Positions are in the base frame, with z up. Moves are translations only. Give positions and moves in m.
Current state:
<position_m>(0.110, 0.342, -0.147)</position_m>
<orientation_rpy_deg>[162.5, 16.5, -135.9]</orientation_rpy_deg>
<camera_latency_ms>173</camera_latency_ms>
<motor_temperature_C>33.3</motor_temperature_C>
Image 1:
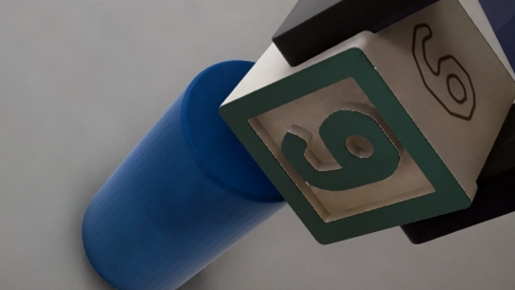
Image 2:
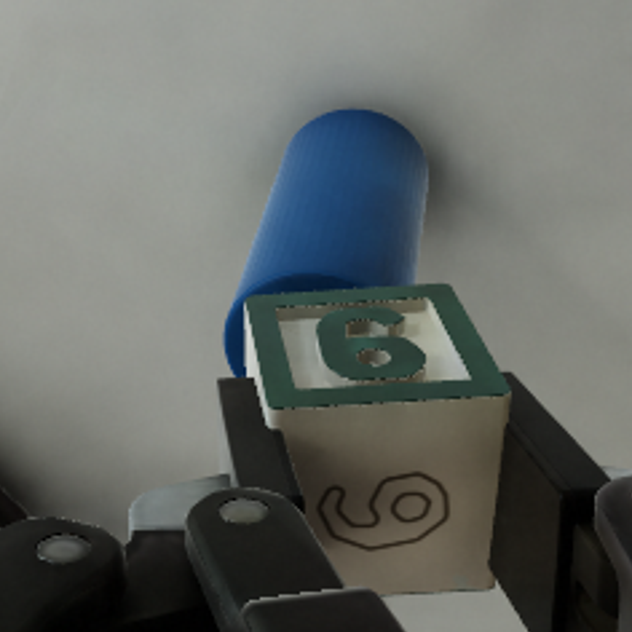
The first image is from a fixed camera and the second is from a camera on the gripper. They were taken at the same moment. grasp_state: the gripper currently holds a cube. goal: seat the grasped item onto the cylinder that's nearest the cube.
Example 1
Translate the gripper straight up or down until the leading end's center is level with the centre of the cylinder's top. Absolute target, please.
(0.110, 0.342, -0.155)
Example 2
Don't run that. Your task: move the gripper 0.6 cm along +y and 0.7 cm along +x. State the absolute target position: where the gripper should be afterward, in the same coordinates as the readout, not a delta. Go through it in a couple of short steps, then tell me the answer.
Now at (0.110, 0.342, -0.147)
Move by (0.007, 0.006, 0.000)
x: 0.110 + 0.007 = 0.117
y: 0.342 + 0.006 = 0.348
z: -0.147 + 0.000 = -0.147
Answer: (0.117, 0.348, -0.147)
